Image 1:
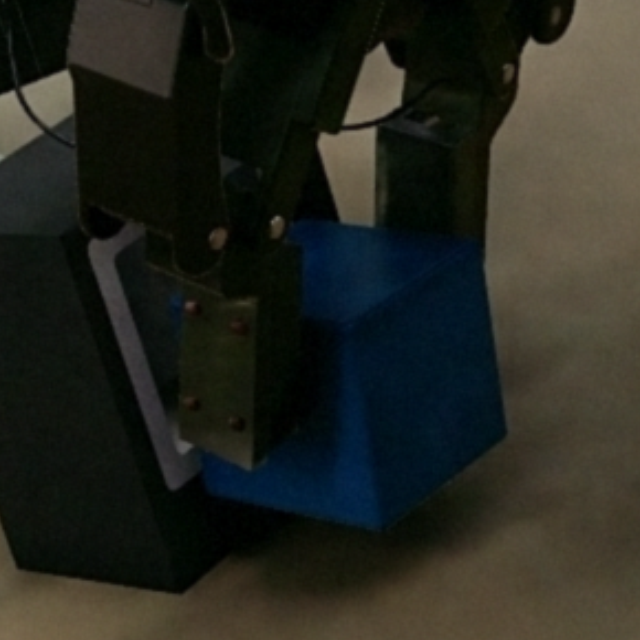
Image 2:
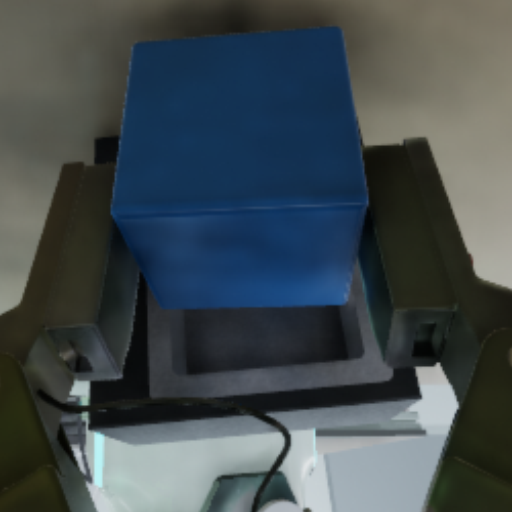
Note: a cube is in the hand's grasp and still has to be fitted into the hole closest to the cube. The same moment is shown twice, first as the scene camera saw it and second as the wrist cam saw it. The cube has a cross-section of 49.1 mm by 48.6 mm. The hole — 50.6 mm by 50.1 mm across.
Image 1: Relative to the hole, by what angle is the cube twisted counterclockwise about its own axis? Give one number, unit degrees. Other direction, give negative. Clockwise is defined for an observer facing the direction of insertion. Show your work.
Across its leading end, its midline runs from [235, 255] to [269, 450]
Matched to the hole, that would run from [230, 258] to [274, 446]
So it's rolled about 5° clockwise
Answer: -5

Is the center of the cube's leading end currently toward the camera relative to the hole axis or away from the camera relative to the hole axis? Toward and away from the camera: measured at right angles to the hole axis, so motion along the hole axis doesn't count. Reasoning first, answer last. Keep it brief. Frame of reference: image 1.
Image 1: leading end at [252, 354], hole at [216, 305]
Image 2: leading end at [250, 228], hole at [257, 277]
Let g be the gap along the axis, d the offset away from image 1's camera, and s the offset downward in image 1
s ≈ 10.5 mm
In image 1 it looks 8.8 mm out along the axis: 0.74 g + 0.67 d - 0.01 s = 8.8
In image 2 it looks -0.8 mm across the axis (right is positive): -0.88 d + 0.48 s = -0.8
Solving: g = 6.0 mm, d = 6.6 mm
Answer: Away

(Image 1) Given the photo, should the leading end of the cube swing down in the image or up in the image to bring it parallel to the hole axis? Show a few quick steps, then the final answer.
Leading end at [252, 354]
30 mm back along its center line: [360, 372]
If it were straight, that would be at [356, 361]
The difference has a component of 10.7 px down in the image
At about 4.6 px/mm, that's 10.7 / 4.6 = 2.3 mm
Its rear end leans asin(2.3 / 30) = 4° that way, so its leading end points up in the image
Answer: Down

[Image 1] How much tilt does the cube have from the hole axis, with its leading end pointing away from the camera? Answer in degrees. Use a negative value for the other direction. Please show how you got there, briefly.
If it were straight, the cube would be seen about 49° from end-on
It's seen about 52° from end-on
Its rear end leans 52 - 49 = 3° away from the camera, so its leading end points toward the camera
Answer: -3

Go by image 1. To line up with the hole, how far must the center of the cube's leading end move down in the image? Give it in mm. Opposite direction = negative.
-10.5

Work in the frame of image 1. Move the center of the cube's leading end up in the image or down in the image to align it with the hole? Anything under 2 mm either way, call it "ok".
Up

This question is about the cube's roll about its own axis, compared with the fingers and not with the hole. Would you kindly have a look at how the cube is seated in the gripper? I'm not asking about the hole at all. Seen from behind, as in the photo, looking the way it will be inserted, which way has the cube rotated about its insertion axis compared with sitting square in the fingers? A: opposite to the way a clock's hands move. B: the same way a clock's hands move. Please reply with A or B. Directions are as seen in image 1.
B
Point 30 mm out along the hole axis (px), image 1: [318, 310]
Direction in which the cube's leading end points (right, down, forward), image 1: [-0.73, -0.11, 0.67]
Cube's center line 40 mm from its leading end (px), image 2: [239, 138]
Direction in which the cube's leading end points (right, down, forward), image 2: [0.11, 0.53, 0.84]
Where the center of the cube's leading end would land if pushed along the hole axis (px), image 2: [251, 236]
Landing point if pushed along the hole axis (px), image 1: [233, 352]

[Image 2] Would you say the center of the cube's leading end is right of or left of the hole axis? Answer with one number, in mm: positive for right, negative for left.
-0.7
